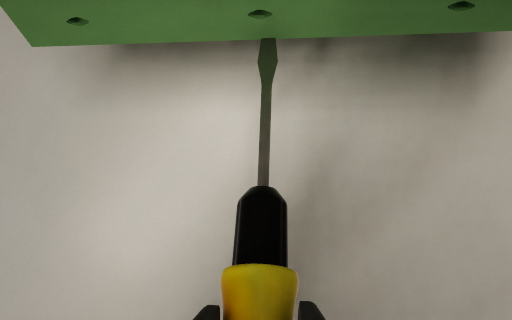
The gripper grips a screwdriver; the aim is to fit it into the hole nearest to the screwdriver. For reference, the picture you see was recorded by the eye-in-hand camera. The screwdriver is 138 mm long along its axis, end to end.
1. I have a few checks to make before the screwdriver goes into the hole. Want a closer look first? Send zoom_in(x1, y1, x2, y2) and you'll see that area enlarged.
zoom_in(180, 0, 340, 160)
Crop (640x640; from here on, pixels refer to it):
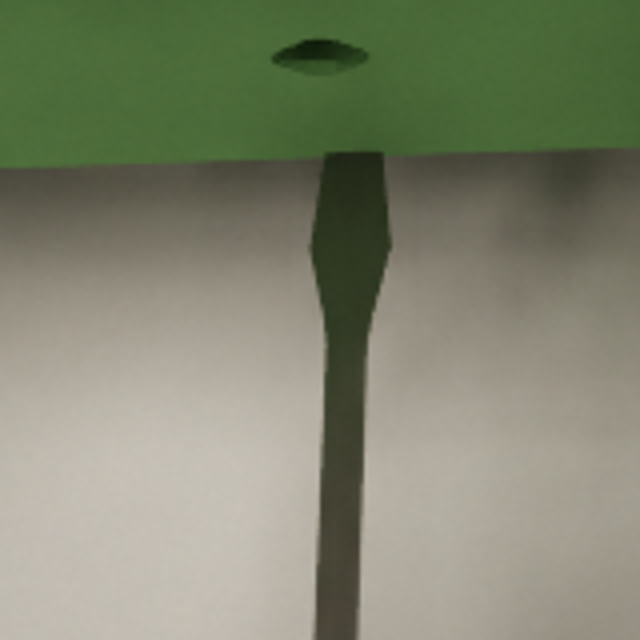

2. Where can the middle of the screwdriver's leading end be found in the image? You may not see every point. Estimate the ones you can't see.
(353, 153)

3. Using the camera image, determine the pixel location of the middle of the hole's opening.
(320, 57)

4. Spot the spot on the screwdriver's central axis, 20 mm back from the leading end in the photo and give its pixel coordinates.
(344, 398)

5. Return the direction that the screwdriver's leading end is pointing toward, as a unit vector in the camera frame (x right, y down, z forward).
[0.04, -0.90, 0.43]

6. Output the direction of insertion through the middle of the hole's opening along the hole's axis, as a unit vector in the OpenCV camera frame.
[0.06, -0.89, 0.45]

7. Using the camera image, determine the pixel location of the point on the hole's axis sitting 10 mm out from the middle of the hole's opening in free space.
(312, 175)

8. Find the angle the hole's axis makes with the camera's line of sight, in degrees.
48°

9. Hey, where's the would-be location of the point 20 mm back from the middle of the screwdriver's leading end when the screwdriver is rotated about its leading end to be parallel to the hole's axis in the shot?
(339, 394)

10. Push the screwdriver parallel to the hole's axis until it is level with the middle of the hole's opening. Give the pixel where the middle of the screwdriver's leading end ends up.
(355, 131)

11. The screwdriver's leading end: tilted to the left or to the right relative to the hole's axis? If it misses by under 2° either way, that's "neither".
neither

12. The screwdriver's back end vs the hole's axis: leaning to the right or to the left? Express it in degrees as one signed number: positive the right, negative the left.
1

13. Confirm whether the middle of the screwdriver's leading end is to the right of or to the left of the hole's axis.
Right

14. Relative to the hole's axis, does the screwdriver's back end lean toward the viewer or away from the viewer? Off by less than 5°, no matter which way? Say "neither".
neither

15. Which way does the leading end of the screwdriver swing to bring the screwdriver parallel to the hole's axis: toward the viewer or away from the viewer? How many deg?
Away, 1°

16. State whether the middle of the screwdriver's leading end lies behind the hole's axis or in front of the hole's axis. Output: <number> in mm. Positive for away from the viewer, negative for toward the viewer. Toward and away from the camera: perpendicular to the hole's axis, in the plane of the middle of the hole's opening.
7.1

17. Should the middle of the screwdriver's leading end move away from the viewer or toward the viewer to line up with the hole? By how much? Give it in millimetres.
Toward, 7.1 mm
